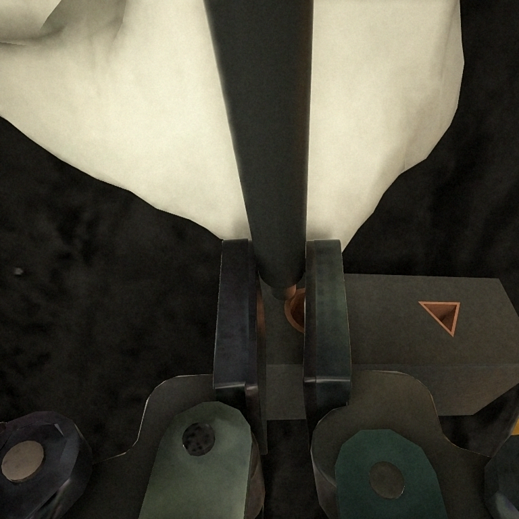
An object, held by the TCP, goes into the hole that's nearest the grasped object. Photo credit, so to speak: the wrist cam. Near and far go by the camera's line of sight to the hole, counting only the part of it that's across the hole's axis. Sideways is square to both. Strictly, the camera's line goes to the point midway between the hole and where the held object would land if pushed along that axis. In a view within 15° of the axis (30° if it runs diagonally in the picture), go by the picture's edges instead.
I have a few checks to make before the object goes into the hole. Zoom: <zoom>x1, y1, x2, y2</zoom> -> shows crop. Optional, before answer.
<zoom>190, 110, 430, 350</zoom>
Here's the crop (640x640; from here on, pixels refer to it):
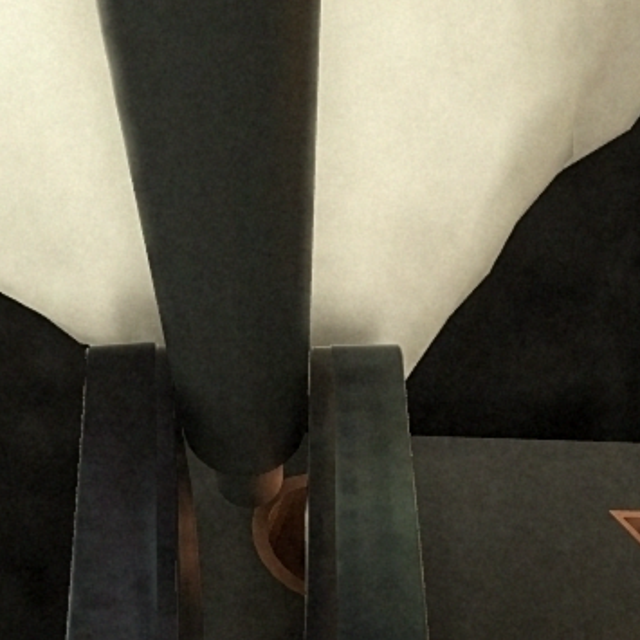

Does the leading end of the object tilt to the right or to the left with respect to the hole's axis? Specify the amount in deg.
right, 7°

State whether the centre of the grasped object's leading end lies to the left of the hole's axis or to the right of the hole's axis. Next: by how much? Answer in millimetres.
left, 8.5 mm

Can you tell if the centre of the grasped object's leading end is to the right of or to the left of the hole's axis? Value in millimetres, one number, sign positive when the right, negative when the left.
-8.5

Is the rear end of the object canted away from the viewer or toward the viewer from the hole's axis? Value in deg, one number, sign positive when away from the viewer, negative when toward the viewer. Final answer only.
-18

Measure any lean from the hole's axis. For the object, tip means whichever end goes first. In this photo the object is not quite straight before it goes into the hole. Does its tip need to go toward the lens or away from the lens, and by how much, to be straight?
Toward the lens, 18°
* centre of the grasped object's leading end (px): (249,476)
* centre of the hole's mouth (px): (326,535)
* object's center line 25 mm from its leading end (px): (238,349)
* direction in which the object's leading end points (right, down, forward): [0.08, 0.42, 0.90]
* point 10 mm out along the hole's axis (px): (355,472)
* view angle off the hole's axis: 36°
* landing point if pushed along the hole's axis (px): (240,501)
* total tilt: 20°
